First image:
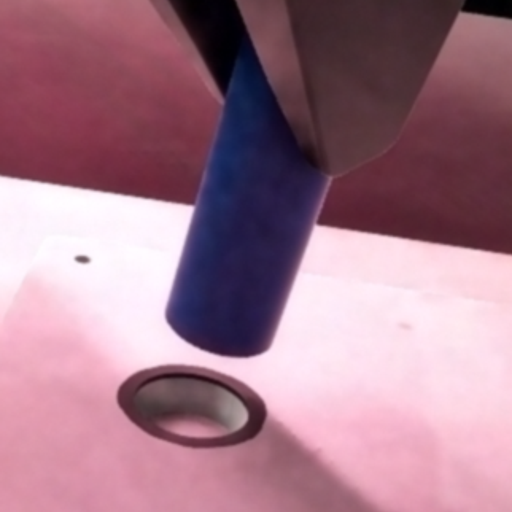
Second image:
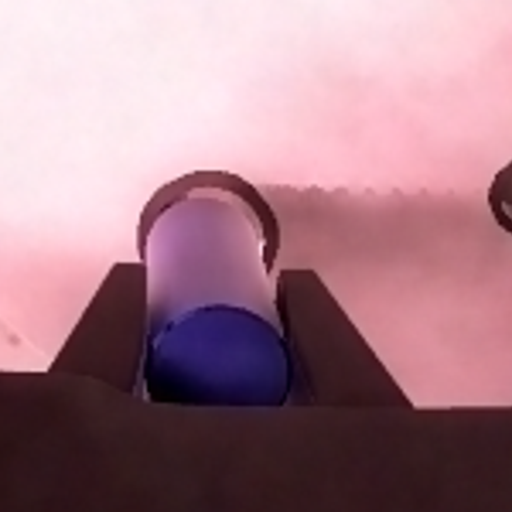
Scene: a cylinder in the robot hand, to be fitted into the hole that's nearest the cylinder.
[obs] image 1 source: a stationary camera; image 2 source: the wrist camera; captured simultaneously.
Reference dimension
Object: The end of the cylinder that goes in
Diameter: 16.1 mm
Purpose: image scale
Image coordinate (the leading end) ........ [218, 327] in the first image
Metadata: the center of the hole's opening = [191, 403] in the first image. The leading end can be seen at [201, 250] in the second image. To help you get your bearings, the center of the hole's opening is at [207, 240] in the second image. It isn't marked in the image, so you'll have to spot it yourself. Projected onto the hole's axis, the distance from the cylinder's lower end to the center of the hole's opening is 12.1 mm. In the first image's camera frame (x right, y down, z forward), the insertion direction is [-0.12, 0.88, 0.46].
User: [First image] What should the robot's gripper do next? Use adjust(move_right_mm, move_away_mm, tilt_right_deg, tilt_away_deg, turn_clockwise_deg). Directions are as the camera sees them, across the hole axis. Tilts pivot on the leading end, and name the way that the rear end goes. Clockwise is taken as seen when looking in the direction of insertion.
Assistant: adjust(-1.8, -2.0, -7, 1, 0)
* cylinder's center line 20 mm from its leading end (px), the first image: [258, 201]
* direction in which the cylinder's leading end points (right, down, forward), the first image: [-0.23, 0.84, 0.49]
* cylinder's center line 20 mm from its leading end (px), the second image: [207, 292]
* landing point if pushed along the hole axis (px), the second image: [206, 223]
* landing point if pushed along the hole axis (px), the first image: [205, 398]

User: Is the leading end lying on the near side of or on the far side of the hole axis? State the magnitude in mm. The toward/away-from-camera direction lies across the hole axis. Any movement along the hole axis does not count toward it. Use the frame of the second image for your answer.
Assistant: near side, 2.6 mm

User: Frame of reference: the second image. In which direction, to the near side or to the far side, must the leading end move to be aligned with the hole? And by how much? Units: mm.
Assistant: far side, 2.6 mm
